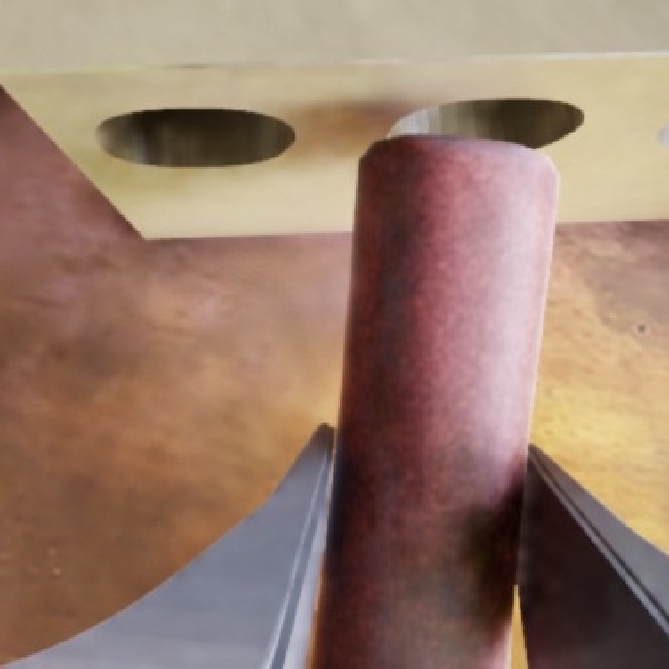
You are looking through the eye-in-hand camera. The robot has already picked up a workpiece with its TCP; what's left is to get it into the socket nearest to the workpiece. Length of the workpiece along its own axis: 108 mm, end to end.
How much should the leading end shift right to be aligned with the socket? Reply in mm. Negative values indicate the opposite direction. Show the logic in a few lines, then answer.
Leading end at (459, 143), socket at (483, 131)
Gap along the axis ≈ 5.9 mm
Pushed straight in, it lands at (456, 109)
Its miss has a component of 24.4 px left
Scale that way ≈ 5.85 px/mm
Offset = 24.4 / 5.85 = 4.2 mm
Final answer: 4.2

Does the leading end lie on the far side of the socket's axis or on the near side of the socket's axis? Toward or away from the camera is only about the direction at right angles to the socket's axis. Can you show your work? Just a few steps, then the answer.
Leading end at (459, 143), socket at (483, 131)
Gap along the axis ≈ 5.9 mm
Pushed straight in, it lands at (456, 109)
Its miss has a component of 25.5 px to the near side
Scale that way ≈ 1.93 px/mm
Offset = 25.5 / 1.93 = 13.2 mm
Final answer: Near side

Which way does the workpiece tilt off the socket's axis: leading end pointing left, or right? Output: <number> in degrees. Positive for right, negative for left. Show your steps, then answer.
Leading end at (459, 143)
50 mm back along its center line: (429, 443)
If it were straight, that would be at (485, 456)
The difference has a component of 57.4 px left
At about 6.32 px/mm, that's 57.4 / 6.32 = 9.1 mm
Its back end leans asin(9.1 / 50) = 10° that way, so its leading end points right
Final answer: 10

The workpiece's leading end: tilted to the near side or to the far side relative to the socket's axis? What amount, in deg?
12° to the near side
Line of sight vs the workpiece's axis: 84°
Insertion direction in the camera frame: [-0.05, -0.98, 0.20]
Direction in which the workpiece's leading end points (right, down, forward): [0.09, -1.00, -0.03]
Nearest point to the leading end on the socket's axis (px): (485, 163)
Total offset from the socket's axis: 13.9 mm
